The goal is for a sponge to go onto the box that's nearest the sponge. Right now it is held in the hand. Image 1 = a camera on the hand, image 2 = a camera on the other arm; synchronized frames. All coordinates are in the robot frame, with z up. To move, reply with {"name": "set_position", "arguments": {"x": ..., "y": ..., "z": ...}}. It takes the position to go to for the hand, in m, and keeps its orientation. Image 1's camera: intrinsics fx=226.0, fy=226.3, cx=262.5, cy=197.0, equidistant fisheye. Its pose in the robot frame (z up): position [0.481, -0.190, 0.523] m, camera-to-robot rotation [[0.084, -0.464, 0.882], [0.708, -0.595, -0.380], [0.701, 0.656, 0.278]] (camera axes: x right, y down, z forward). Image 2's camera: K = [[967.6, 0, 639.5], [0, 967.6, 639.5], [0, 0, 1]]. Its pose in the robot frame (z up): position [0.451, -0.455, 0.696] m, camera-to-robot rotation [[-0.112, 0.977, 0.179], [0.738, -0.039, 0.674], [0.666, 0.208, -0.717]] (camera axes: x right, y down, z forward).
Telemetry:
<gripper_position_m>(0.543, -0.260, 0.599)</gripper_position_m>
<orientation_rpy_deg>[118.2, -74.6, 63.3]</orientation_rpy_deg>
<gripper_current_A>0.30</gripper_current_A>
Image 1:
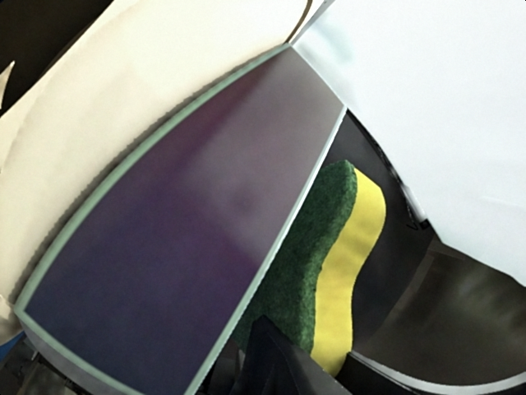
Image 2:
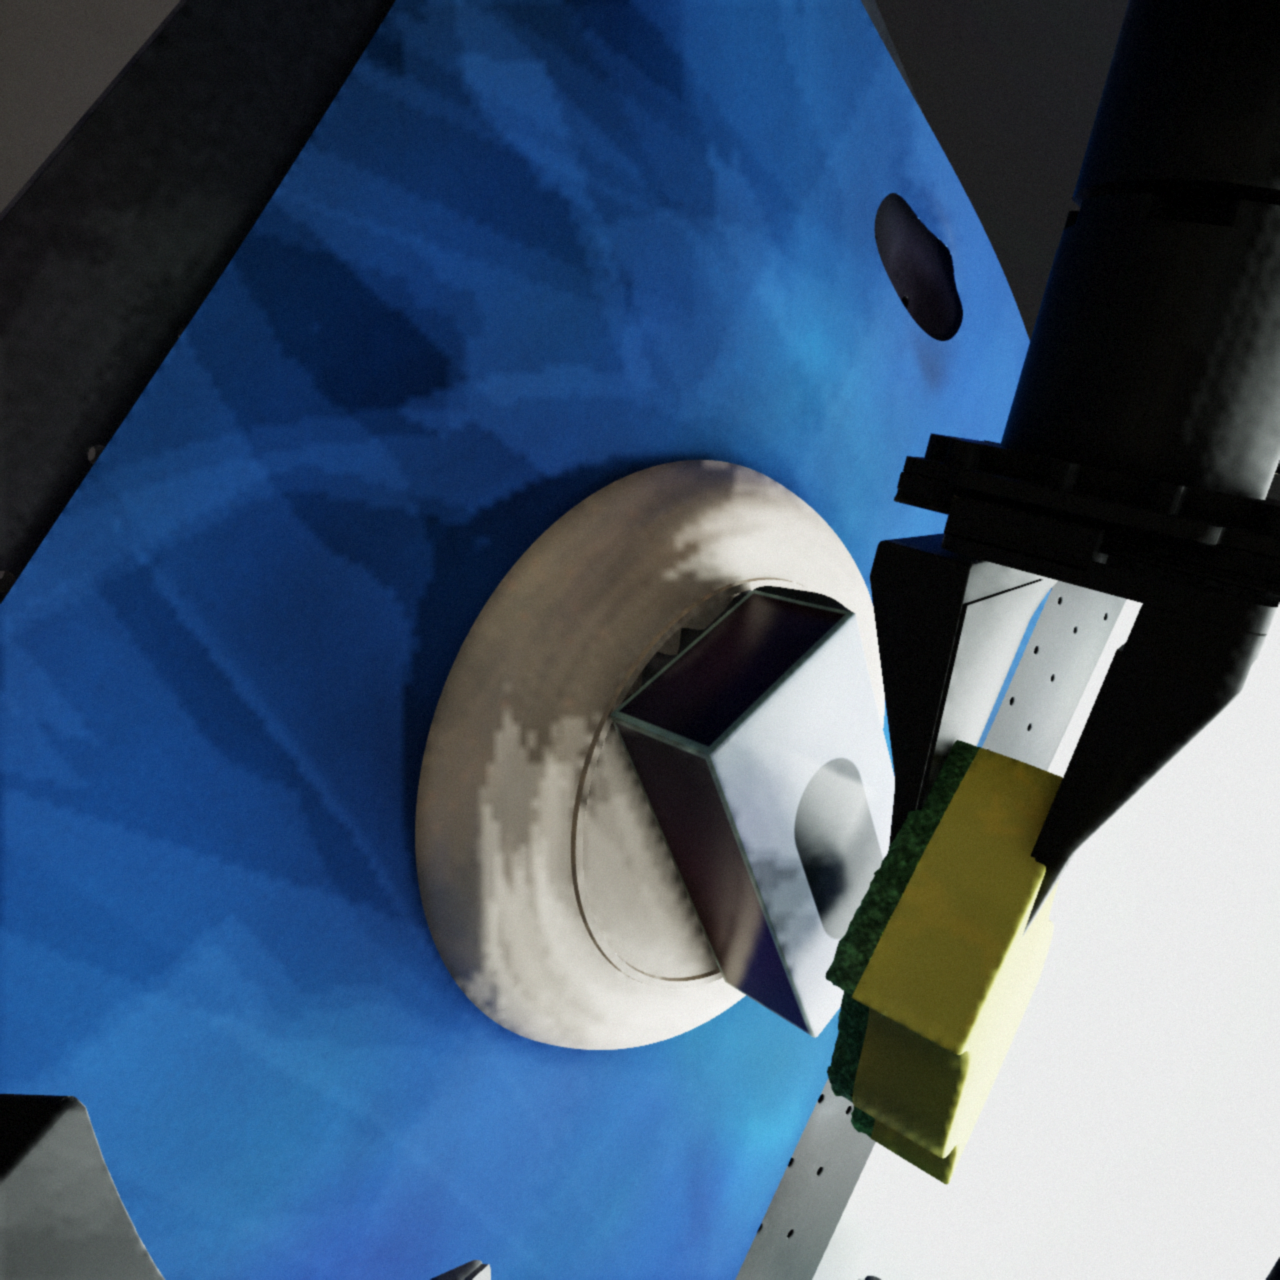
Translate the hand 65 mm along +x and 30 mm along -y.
{"name": "set_position", "arguments": {"x": 0.608, "y": -0.290, "z": 0.599}}

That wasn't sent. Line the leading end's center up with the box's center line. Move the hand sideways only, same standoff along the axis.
{"name": "set_position", "arguments": {"x": 0.529, "y": -0.247, "z": 0.599}}
